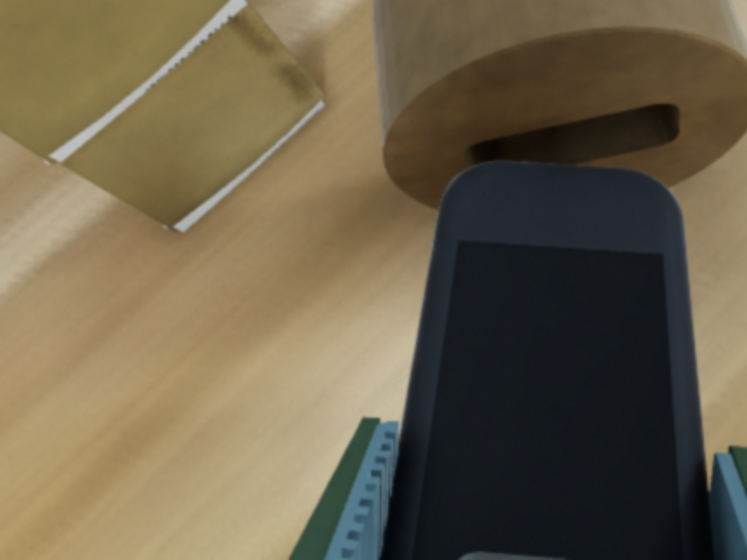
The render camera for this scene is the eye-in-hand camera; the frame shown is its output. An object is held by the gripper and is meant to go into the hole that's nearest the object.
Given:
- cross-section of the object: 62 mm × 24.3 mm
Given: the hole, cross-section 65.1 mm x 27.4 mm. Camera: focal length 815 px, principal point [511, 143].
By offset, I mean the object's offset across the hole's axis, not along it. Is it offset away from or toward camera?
Toward
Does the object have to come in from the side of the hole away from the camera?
No
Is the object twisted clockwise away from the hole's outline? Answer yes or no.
Yes
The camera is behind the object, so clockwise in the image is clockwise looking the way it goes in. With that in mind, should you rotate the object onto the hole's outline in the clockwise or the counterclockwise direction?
Rotate it in the counterclockwise direction.
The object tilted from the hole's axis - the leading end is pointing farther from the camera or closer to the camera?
Farther
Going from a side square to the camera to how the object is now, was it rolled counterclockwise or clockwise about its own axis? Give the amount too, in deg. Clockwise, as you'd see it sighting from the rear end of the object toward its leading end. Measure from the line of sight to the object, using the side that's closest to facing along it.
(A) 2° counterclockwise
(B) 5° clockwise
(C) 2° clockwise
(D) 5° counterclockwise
C
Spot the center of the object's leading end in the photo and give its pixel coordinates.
[561, 184]
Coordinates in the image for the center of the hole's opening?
[573, 144]
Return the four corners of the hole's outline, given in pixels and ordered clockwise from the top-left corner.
[458, 146], [679, 98], [679, 142], [478, 184]
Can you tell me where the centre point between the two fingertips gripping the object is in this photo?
[549, 489]
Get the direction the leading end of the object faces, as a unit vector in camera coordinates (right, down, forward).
[0.07, -0.72, 0.69]
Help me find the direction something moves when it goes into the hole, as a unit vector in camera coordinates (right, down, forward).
[-0.14, -0.87, 0.47]
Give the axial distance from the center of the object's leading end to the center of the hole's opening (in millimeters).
21
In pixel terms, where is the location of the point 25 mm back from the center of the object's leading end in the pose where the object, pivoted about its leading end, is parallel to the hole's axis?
[578, 271]
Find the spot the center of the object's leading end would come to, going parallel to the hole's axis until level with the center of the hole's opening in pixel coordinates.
[548, 117]
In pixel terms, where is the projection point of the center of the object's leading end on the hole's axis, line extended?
[586, 207]
